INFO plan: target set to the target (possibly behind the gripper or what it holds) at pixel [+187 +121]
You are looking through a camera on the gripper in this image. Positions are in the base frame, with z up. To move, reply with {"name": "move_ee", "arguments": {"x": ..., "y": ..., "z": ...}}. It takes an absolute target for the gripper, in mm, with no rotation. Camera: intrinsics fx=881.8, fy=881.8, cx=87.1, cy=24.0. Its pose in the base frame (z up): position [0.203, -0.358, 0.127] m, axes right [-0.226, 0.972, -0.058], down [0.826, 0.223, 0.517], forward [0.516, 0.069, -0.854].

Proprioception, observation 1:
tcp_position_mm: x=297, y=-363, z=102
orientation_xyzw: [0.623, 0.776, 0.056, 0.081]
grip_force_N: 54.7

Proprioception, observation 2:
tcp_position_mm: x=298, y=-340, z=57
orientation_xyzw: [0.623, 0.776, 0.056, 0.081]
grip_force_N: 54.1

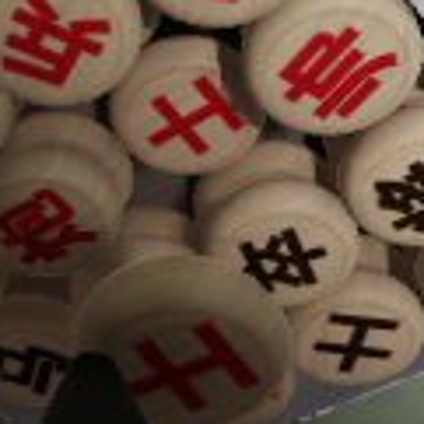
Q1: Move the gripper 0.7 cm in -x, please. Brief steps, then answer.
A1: Now at x=298, y=-340, z=57
Move by x=-7, y=0, z=0
x: 298 - 7 = 291
y: -340 + 0 = -340
z: 57 + 0 = 57
Final answer: {"name": "move_ee", "arguments": {"x": 291, "y": -340, "z": 57}}
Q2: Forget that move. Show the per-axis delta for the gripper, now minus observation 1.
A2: x=1, y=23, z=-45
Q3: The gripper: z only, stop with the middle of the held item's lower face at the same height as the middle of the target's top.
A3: {"name": "move_ee", "arguments": {"x": 298, "y": -340, "z": 17}}
